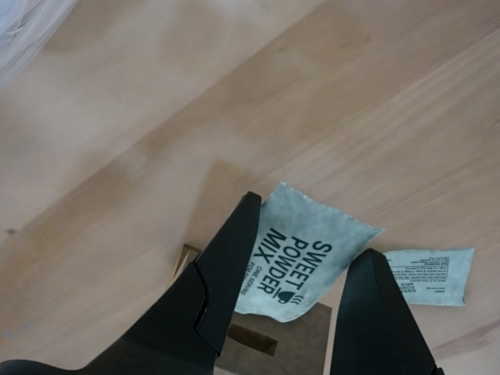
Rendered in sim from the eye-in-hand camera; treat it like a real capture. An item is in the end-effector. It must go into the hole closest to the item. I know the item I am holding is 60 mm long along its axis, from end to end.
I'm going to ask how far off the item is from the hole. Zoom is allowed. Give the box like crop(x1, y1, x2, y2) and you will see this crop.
crop(130, 105, 400, 375)
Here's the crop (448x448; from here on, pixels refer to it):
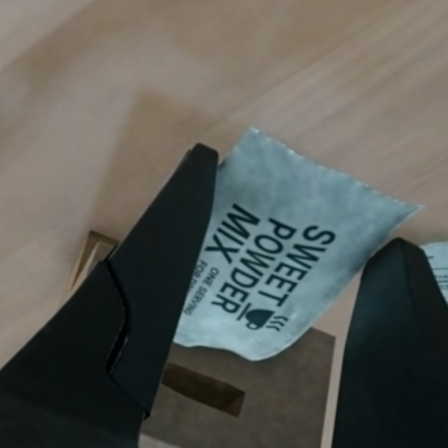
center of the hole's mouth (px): x=173, y=376
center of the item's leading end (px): x=179, y=337
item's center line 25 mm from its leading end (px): x=236, y=279
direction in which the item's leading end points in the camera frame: [-0.43, 0.60, 0.67]
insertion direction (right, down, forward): [-0.34, 0.53, 0.78]
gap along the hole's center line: 15.9 mm
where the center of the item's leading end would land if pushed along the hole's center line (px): x=156, y=360
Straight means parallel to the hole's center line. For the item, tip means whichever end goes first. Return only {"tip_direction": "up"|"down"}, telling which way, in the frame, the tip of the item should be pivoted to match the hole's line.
{"tip_direction": "up"}
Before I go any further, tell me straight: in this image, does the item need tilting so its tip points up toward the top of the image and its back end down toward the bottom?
Yes
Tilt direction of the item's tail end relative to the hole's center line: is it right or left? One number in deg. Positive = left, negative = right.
-6
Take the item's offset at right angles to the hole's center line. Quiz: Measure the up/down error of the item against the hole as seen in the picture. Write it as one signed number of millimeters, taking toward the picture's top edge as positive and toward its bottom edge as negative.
+3.0 mm
